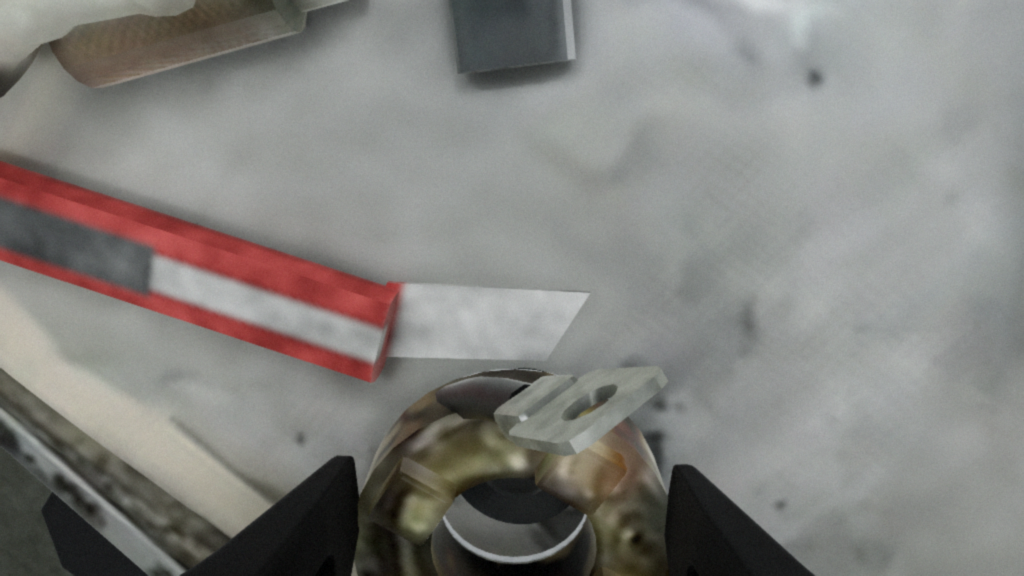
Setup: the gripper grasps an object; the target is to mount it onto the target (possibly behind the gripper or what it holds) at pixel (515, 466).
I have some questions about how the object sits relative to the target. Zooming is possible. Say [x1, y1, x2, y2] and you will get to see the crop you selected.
[240, 96, 720, 576]
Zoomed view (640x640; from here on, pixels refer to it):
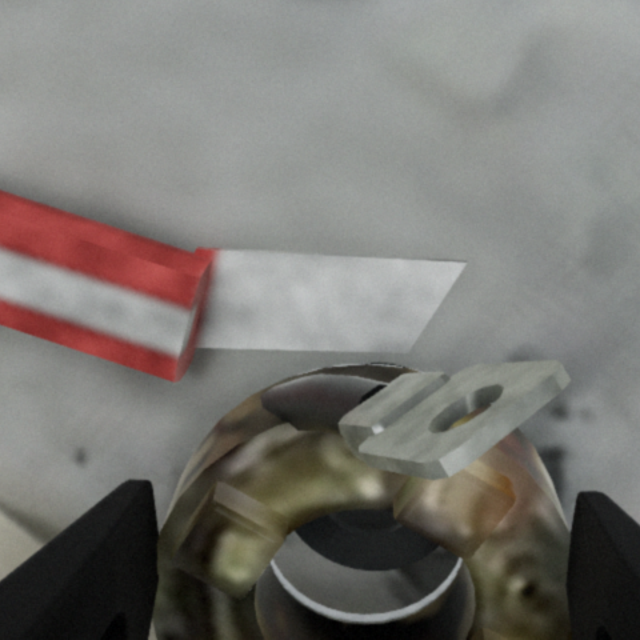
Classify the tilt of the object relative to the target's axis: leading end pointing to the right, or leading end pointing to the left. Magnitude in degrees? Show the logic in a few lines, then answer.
Leading end at (365, 532)
20 mm back along its center line: (364, 633)
If it were straight, that would be at (343, 630)
The difference has a component of 20.9 px to the right
At about 8.39 px/mm, that's 20.9 / 8.39 = 2.5 mm
Its rear end leans asin(2.5 / 20) = 7° that way, so its leading end points to the left
Answer: Left, 7 degrees
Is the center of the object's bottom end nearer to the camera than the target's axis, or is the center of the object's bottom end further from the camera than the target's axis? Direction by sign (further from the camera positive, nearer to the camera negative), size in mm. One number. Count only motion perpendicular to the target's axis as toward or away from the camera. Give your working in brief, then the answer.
Leading end at (365, 532), target at (367, 493)
Gap along the axis ≈ 3.3 mm
Pushed straight on, it lands at (368, 518)
Its miss has a component of 24.3 px further from the camera
Scale that way ≈ 6.01 px/mm
Offset = 24.3 / 6.01 = 4.0 mm
Answer: 4.0
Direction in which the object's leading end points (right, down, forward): [0.01, -0.31, 0.95]
